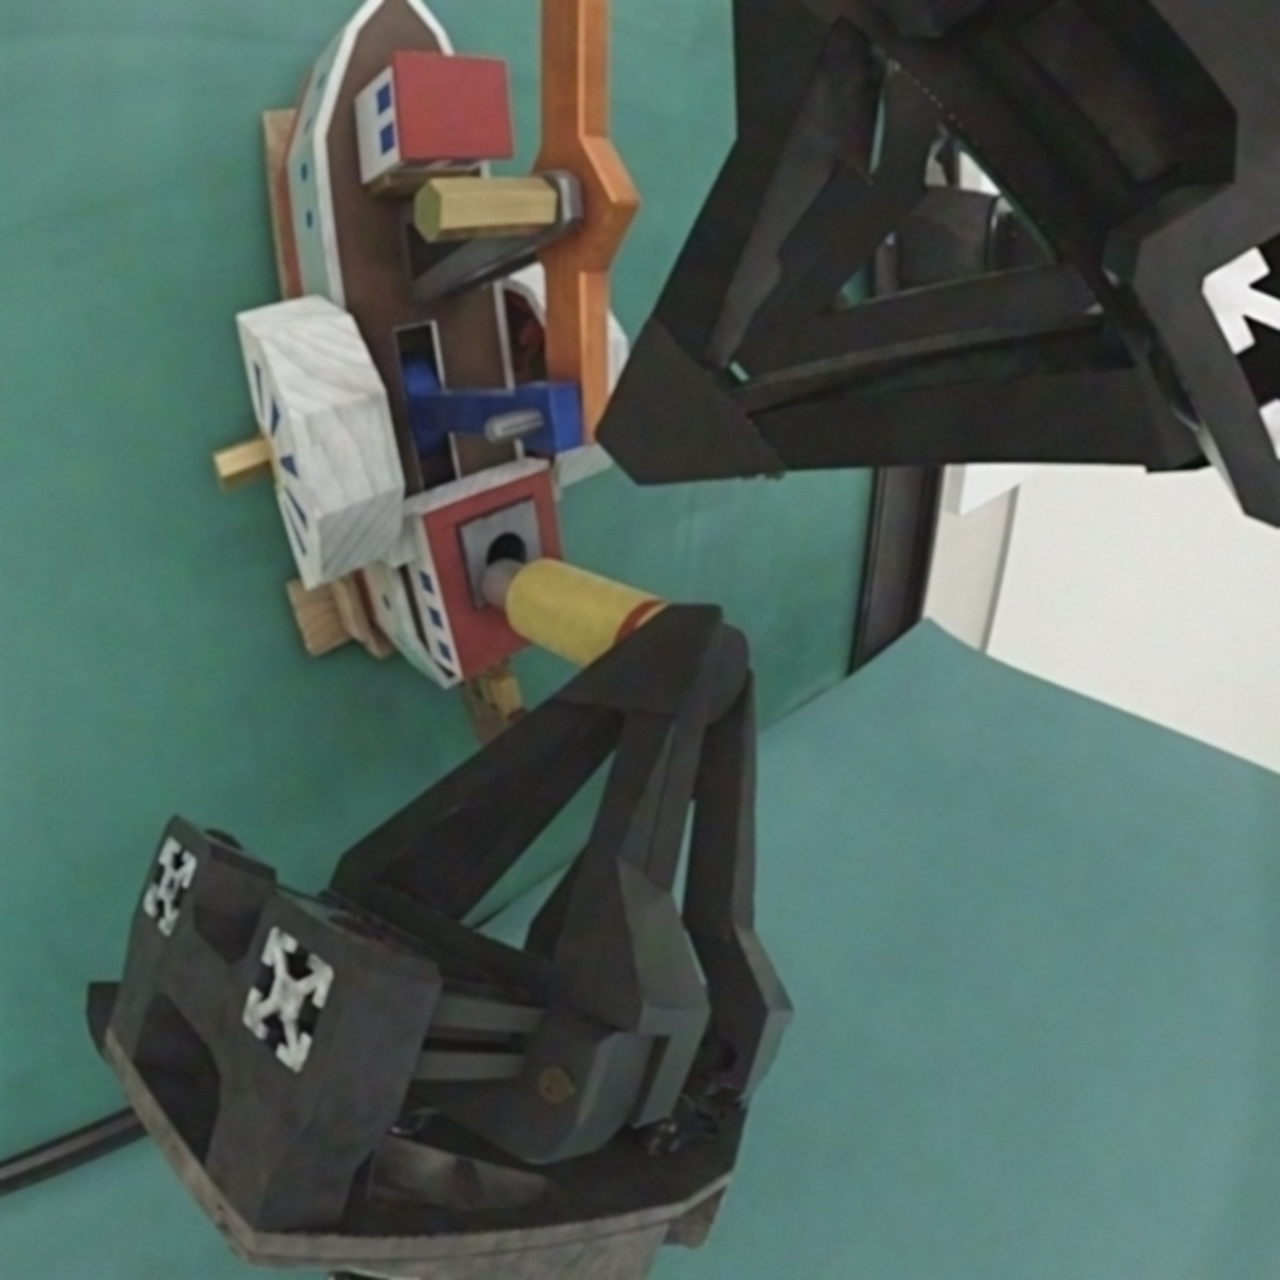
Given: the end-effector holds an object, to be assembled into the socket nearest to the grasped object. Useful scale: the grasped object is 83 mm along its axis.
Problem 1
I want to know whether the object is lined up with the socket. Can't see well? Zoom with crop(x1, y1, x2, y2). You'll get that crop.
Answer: crop(400, 490, 630, 720)
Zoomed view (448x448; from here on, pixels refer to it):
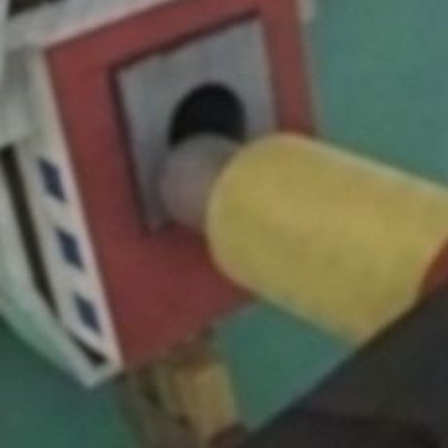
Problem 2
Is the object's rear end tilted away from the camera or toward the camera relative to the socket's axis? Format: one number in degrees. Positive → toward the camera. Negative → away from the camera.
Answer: 1
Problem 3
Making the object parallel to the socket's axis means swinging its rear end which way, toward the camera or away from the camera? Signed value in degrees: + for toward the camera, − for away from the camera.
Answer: -1
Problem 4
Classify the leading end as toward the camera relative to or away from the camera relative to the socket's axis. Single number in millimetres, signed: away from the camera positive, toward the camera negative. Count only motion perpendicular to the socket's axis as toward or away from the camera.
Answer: 0
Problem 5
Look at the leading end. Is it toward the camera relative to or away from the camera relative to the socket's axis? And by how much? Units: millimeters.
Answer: 0 mm
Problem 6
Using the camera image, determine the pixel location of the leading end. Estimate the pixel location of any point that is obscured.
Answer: (191,175)
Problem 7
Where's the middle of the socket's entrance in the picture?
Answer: (207,129)
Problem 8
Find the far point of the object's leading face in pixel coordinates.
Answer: (221,187)
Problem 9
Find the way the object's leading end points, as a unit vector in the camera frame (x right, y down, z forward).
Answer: [-0.70, -0.30, 0.65]
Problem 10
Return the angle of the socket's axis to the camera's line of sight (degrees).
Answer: 37 degrees
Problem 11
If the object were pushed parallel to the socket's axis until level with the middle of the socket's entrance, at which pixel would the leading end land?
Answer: (188,174)
